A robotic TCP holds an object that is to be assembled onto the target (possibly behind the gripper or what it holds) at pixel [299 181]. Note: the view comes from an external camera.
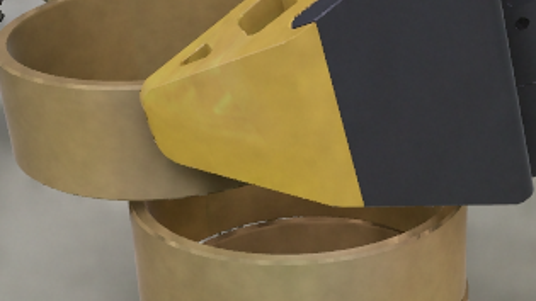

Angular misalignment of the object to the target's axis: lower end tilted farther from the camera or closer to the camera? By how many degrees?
1 deg farther
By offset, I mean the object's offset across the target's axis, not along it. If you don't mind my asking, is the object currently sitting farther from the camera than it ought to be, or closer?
farther
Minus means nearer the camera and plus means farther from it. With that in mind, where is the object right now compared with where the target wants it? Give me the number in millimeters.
+20.7 mm
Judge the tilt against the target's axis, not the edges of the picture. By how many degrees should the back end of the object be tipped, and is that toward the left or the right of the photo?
3°, toward the right.
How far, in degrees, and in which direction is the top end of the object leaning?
3° to the left
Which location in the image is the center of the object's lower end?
(180, 129)
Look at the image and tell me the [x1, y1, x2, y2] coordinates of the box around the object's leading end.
[14, 70, 339, 202]
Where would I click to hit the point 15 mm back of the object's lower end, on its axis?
(170, 63)
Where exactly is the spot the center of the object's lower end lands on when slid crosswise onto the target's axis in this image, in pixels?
(298, 161)
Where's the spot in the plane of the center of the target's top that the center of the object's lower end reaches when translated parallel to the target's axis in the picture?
(181, 148)
